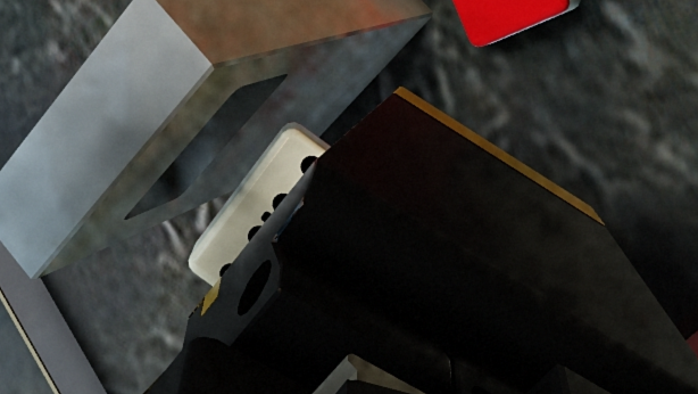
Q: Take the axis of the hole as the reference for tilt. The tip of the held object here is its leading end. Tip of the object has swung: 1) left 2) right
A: 1

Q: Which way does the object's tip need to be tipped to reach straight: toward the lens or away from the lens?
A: Away from the lens, by 13.6°.

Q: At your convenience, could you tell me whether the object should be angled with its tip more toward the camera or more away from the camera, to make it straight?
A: Away

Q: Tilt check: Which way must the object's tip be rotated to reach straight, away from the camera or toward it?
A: The tip must be rotated 13.6° away from the camera.
